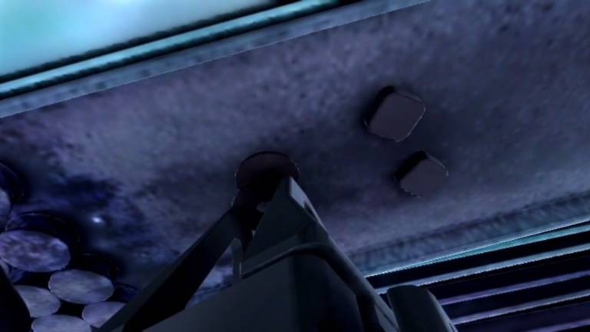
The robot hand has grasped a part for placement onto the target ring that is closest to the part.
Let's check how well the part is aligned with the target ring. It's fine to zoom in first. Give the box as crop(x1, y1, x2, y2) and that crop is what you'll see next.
crop(180, 100, 330, 250)
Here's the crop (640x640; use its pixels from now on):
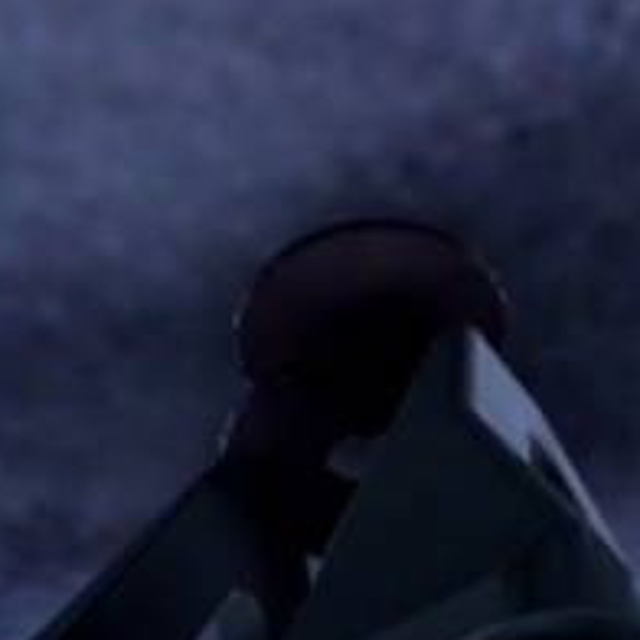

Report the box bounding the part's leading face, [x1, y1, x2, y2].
[221, 340, 505, 548]

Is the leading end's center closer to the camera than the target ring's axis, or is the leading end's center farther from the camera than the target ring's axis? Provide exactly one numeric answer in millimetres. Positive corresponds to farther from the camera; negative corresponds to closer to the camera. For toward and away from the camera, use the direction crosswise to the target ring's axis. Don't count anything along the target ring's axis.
4.9

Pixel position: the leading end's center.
(365, 450)

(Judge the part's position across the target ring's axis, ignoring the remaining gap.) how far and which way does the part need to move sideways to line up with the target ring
2.2 mm right

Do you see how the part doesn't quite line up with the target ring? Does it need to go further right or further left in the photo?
It needs to go further right.

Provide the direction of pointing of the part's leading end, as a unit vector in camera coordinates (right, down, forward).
[-0.13, -0.61, 0.78]

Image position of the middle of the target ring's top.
(373, 341)

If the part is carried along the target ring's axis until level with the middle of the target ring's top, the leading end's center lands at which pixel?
(357, 378)

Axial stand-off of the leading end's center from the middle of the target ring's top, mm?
11.2 mm

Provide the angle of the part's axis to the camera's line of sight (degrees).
44°

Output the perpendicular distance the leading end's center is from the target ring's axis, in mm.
5.4 mm
